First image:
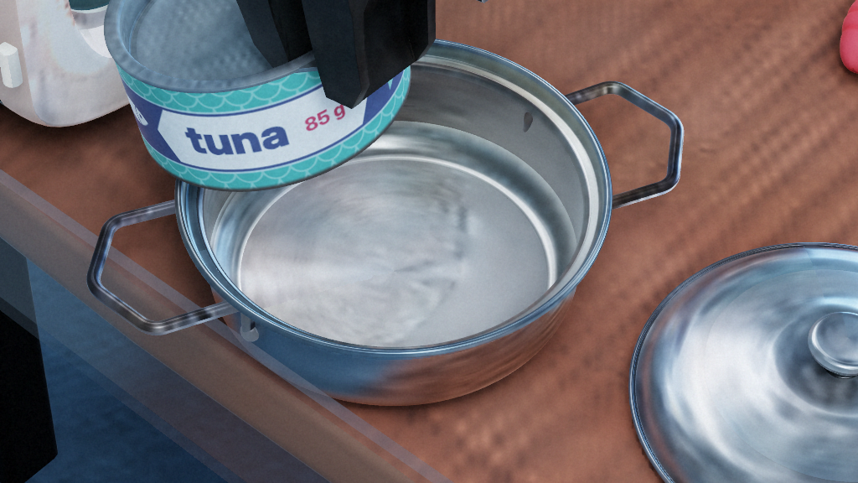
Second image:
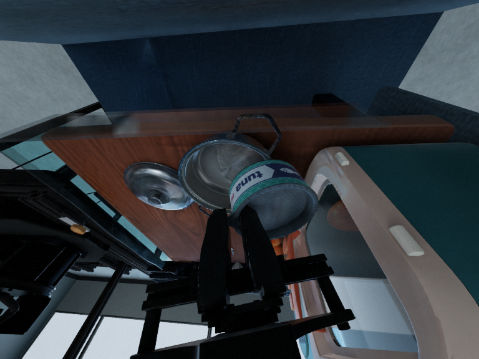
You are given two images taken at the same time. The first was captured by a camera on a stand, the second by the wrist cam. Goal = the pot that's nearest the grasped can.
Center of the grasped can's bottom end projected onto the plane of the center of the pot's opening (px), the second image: (263, 183)
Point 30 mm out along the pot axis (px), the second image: (225, 211)
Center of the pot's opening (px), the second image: (229, 185)

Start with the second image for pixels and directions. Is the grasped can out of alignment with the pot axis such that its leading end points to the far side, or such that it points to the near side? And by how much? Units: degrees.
Far side, 5 degrees
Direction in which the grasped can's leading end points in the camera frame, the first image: [0.21, 0.72, 0.67]
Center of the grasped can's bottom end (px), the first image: (277, 100)

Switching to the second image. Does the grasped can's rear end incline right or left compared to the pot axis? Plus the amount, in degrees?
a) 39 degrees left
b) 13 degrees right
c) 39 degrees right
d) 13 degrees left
b

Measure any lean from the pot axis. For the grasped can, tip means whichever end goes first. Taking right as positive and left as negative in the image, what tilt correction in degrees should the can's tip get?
13°

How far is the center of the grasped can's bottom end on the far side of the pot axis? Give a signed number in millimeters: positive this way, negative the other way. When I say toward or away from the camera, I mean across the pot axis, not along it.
-5.5

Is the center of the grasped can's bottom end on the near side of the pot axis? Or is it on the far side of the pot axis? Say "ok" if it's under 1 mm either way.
Near side
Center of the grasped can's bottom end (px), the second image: (263, 189)
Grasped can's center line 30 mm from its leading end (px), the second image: (275, 215)
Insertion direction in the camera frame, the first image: [-0.01, 0.67, 0.75]
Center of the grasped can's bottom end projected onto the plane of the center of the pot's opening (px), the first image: (278, 124)
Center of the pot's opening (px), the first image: (393, 185)
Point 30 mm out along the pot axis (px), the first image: (394, 92)
